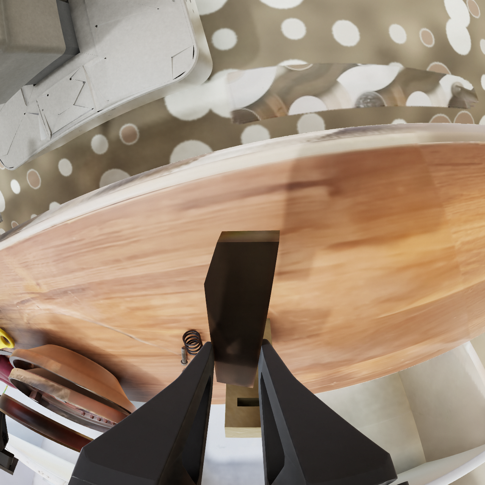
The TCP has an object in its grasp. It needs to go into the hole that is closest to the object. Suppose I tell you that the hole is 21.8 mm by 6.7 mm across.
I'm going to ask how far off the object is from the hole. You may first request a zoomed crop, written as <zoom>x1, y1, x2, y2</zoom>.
<zoom>140, 290, 300, 450</zoom>
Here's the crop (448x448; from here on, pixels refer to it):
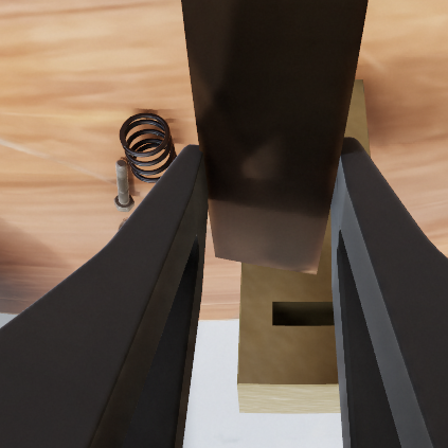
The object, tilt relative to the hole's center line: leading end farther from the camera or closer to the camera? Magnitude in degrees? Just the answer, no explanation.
Closer, 1 degree
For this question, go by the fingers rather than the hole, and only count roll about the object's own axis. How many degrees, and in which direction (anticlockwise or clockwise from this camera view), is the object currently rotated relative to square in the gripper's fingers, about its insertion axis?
8°, clockwise
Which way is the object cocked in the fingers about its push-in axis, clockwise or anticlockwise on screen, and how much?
clockwise, 8°
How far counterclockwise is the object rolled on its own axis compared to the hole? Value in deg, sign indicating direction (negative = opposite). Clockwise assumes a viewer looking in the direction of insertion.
-9
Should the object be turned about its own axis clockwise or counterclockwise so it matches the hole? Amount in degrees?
Counterclockwise, 9 degrees
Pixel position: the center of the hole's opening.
[317, 313]
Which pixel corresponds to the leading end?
[268, 254]
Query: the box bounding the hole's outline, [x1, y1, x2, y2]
[272, 300, 361, 325]
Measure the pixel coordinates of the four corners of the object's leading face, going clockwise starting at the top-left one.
[221, 233], [320, 249], [316, 274], [215, 258]
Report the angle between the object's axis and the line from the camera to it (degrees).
23 degrees
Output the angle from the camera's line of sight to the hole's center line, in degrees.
18 degrees
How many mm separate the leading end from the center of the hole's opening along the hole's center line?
34.4 mm
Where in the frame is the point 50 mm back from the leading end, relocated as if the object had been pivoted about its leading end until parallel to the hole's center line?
[276, 124]
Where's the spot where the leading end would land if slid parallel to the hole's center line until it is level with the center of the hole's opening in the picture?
[264, 305]
